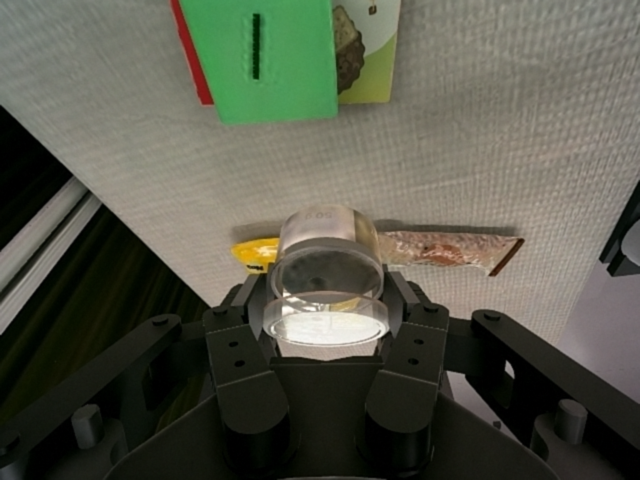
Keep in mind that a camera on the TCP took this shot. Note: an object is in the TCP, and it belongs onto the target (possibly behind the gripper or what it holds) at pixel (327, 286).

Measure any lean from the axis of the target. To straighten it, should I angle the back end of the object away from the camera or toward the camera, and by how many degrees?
Toward the camera, 12 degrees
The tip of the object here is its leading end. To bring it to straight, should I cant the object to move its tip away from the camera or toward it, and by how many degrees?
Tip away from the camera, 12°
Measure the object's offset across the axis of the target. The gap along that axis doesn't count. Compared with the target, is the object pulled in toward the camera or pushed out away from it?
Pushed out
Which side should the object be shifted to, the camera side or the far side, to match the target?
The camera side, 6.4 mm.
